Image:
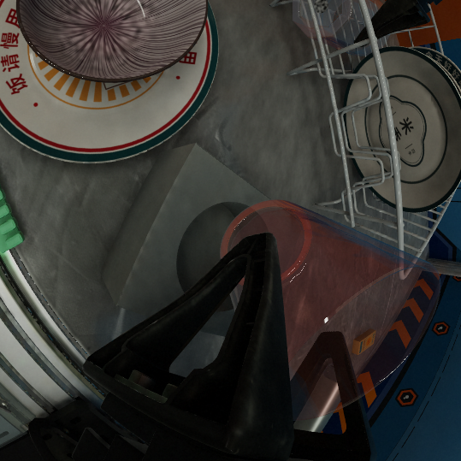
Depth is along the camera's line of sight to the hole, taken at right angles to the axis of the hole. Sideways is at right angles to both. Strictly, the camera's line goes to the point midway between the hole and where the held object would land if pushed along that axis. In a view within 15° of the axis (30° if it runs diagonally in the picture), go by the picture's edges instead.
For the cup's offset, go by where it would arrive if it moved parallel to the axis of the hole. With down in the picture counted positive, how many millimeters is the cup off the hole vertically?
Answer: -15 mm
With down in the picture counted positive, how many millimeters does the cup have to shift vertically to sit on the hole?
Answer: 15 mm
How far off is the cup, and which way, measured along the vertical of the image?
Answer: 15 mm toward the top
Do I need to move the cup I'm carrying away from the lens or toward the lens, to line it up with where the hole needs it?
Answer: I need to move it toward the lens.
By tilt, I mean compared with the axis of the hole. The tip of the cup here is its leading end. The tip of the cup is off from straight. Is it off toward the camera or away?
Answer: away
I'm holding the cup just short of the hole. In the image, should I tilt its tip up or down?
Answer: Down
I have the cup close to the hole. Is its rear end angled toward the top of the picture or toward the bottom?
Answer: Bottom
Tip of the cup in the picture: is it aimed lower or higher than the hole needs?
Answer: higher
